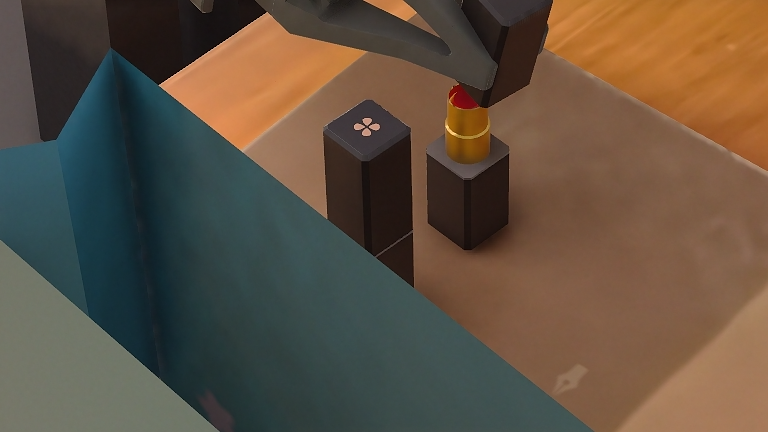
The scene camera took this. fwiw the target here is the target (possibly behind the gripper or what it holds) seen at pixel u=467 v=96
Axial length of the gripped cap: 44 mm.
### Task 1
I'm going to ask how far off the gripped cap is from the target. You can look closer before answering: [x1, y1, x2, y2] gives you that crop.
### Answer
[400, 0, 600, 200]
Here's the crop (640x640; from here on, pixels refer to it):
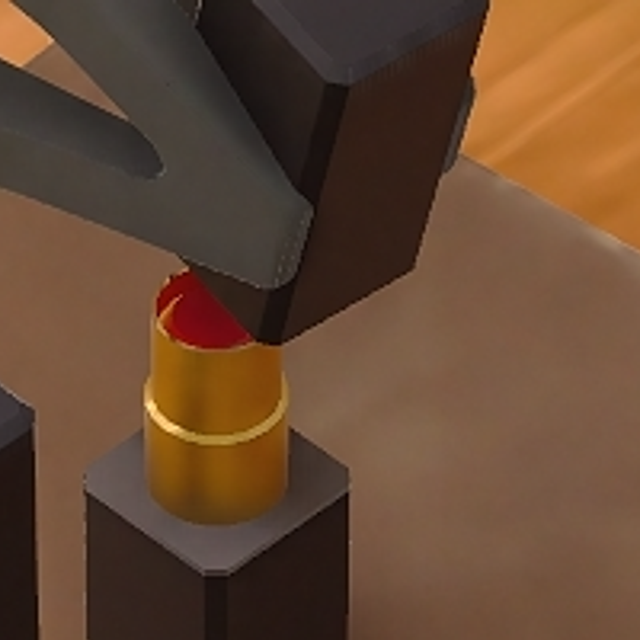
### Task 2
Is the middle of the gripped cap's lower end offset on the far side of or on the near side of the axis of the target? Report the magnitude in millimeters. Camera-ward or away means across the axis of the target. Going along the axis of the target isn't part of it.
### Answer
Far side, 1.3 mm
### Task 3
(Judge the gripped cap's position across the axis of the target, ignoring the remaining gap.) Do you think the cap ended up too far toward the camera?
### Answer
No
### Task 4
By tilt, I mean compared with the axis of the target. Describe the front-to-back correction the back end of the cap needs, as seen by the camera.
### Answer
Leaning away from the camera
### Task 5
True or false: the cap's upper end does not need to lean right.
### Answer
true
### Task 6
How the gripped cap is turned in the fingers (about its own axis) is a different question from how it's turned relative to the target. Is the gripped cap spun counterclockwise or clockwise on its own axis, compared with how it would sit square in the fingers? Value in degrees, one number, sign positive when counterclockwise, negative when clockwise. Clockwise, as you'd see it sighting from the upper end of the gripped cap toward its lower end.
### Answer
-5
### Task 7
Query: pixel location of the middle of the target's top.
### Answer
(216, 307)
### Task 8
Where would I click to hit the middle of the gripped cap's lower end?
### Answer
(281, 236)
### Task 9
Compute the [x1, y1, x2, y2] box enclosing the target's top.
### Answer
[150, 261, 282, 353]
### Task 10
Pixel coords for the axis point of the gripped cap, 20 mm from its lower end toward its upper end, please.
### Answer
(314, 115)
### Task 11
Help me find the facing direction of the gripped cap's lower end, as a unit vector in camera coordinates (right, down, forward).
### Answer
[-0.13, 0.55, 0.82]
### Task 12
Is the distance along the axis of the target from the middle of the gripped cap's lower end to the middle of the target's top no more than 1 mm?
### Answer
No
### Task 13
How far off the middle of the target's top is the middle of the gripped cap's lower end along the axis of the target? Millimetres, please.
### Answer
8.5 mm
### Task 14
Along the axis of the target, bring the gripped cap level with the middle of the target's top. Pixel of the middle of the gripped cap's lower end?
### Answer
(281, 298)
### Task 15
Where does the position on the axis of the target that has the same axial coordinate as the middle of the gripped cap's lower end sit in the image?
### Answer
(216, 245)
